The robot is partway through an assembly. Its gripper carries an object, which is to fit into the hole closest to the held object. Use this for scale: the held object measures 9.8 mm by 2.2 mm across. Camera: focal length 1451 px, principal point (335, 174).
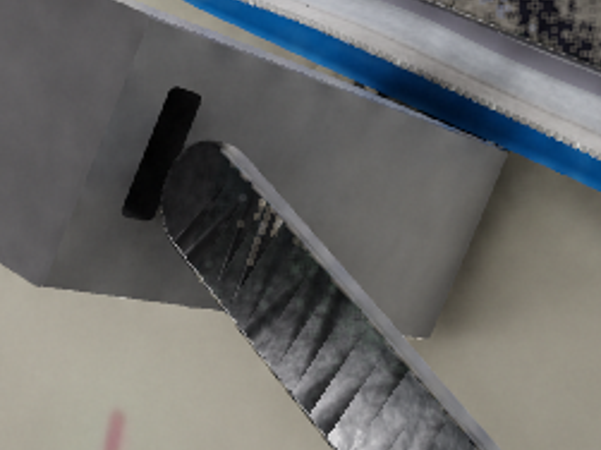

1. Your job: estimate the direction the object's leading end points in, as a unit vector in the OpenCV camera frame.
[-0.53, -0.56, 0.63]
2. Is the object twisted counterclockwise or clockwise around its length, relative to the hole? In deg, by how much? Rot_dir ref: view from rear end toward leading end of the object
3.4° counterclockwise
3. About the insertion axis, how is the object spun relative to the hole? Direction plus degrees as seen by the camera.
CCW 3.4°
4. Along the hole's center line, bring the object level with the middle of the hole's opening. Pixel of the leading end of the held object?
(161, 156)
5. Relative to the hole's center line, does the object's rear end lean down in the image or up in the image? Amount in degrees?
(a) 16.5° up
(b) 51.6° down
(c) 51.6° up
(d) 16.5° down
d
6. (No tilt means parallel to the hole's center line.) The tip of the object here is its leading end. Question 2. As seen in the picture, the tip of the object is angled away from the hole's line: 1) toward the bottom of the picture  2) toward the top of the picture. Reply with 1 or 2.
2
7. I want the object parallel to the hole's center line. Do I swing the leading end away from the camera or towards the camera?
Towards
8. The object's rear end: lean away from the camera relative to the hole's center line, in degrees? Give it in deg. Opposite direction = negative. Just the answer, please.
-5.0
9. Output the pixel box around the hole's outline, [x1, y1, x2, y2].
[118, 84, 204, 222]
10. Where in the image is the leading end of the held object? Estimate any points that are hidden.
(179, 165)
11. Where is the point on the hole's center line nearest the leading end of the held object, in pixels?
(179, 163)
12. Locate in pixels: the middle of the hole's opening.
(162, 154)
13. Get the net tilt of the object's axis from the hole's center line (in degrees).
17.2
